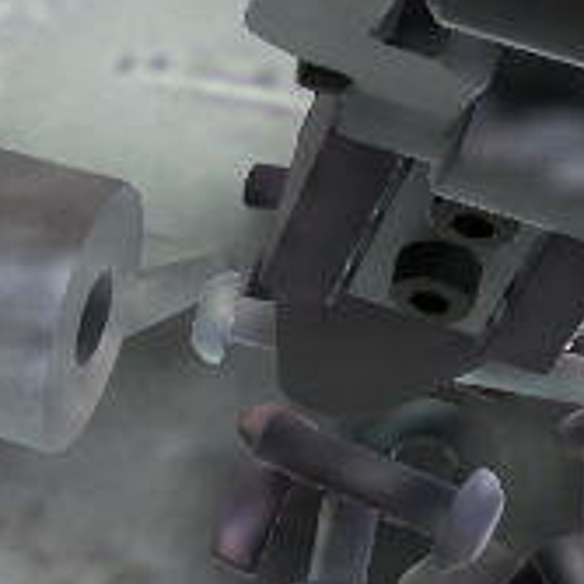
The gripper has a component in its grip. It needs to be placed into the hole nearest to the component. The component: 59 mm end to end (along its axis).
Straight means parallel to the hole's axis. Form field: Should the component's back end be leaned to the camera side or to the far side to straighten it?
The back end should be leaned 5° to the camera side.
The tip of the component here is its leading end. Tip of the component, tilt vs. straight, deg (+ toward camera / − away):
5°
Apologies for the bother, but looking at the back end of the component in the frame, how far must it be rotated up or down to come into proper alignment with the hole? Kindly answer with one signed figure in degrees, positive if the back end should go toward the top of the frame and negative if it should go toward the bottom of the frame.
-6°
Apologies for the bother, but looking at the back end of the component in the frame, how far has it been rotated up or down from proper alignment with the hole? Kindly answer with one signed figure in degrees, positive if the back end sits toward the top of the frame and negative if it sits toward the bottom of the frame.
+6°
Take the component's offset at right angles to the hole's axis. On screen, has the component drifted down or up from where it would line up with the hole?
Up
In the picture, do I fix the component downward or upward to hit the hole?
Fix it downward in the picture.
